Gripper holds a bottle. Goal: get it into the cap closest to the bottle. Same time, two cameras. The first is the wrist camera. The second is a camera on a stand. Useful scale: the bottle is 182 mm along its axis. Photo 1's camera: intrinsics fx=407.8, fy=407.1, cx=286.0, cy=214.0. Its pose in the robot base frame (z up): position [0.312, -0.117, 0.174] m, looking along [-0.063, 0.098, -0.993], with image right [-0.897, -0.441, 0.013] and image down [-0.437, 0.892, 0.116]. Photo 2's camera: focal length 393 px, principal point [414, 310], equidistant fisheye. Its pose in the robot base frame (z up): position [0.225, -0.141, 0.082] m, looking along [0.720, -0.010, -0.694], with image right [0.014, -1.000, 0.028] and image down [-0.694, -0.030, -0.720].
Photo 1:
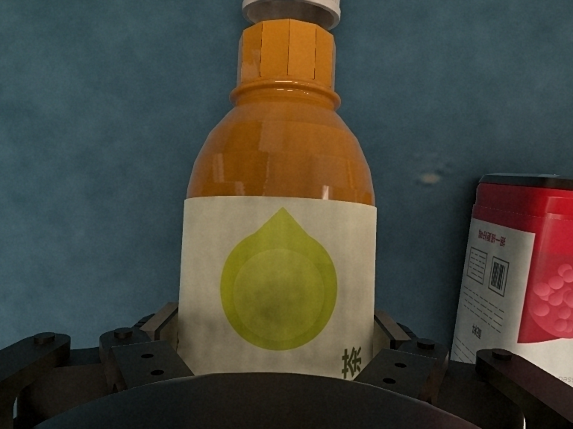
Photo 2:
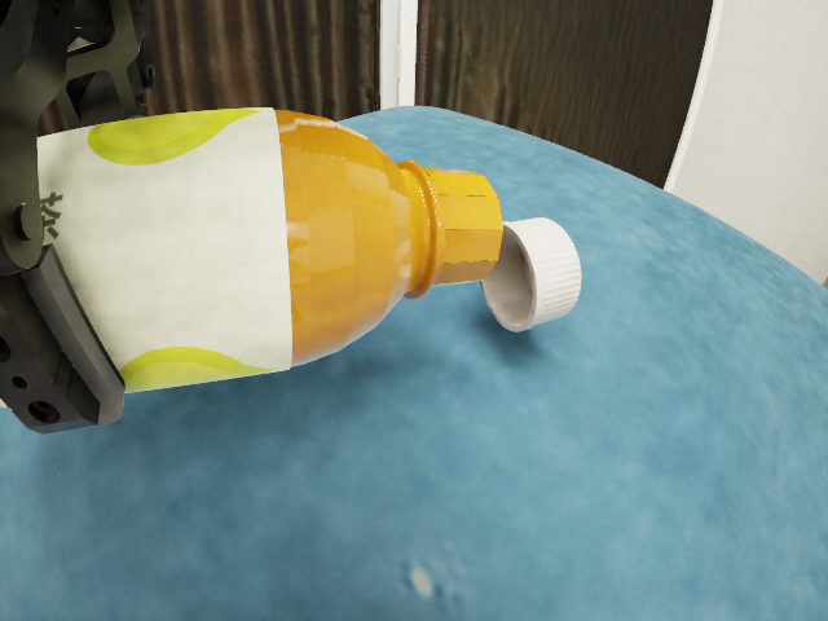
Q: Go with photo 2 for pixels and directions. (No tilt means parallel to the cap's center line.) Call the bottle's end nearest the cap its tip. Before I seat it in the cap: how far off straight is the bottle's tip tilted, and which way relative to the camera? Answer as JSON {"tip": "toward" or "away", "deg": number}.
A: {"tip": "away", "deg": 8}
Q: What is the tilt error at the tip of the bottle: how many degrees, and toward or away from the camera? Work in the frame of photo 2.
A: 8° away from the camera
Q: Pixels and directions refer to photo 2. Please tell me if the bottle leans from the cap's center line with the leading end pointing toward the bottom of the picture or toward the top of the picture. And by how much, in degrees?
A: 6° down
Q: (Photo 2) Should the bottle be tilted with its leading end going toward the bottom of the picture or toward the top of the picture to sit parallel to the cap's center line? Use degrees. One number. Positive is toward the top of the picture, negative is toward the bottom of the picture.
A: 6
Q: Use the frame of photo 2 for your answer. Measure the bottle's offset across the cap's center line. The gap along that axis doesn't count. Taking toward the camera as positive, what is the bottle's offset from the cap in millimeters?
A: 16 mm
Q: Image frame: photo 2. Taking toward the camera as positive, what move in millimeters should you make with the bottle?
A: -16 mm
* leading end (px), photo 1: [287, 44]
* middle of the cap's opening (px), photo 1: [290, 18]
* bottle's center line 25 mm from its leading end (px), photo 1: [284, 111]
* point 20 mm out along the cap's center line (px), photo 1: [287, 67]
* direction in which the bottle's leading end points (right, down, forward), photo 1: [0.04, -1.00, 0.06]
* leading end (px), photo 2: [468, 227]
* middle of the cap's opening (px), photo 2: [503, 278]
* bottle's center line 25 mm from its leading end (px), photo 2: [394, 229]
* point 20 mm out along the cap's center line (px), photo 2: [455, 289]
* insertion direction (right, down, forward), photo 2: [0.93, -0.23, 0.28]
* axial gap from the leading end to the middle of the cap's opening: 18 mm
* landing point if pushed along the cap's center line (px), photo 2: [515, 219]
